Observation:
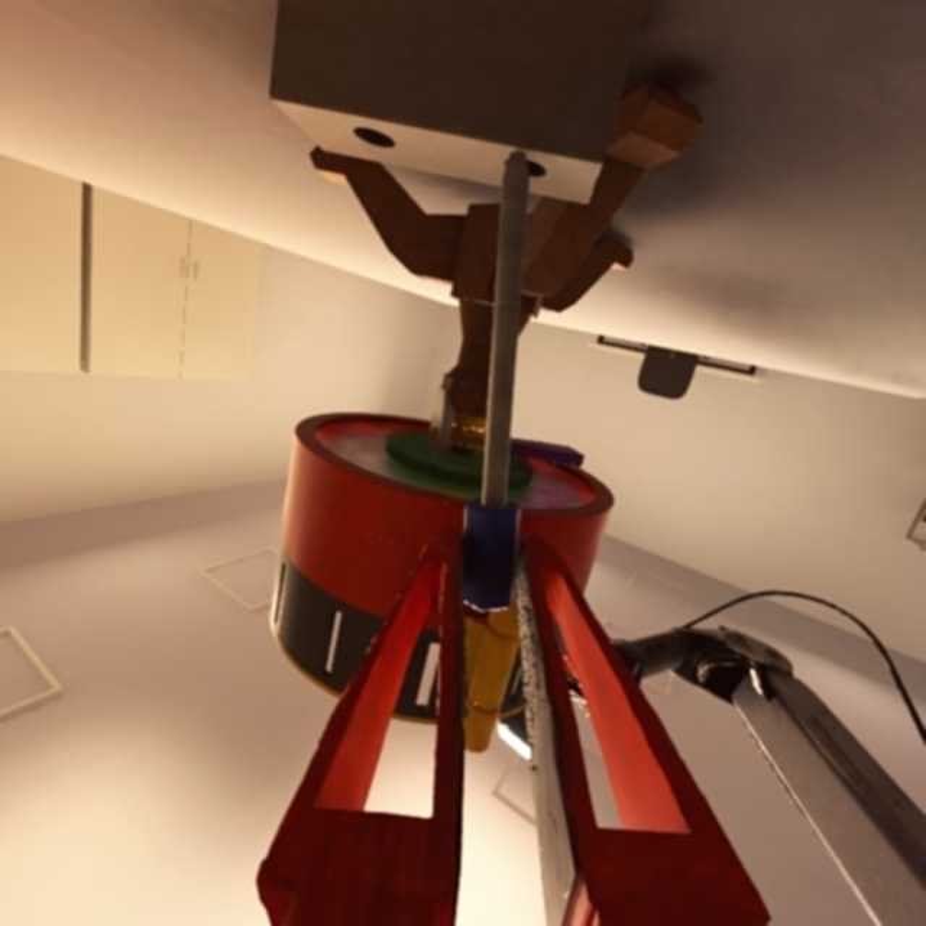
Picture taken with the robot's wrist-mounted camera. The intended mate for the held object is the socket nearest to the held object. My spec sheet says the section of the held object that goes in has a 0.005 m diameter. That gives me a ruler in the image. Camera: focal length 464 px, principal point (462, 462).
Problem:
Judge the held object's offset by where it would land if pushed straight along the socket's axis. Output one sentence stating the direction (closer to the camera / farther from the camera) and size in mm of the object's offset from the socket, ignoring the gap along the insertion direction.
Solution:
The object is 9.1 mm closer to the camera.
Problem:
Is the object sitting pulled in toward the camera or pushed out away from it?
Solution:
Pulled in toward the camera, 9.1 mm.
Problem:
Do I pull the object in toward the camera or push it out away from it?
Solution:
Push it out away from the camera, 9.1 mm.
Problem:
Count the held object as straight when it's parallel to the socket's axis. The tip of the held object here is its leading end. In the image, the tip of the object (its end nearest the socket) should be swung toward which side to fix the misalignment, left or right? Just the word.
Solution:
right
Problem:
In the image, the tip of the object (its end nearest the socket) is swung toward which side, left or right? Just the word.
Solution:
left
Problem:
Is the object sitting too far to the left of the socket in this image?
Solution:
Yes
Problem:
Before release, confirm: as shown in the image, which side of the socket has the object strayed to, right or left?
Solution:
Left
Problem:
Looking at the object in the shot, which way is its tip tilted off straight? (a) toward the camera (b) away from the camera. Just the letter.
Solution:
b
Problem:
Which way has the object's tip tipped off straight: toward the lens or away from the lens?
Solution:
Away from the lens, by 3°.
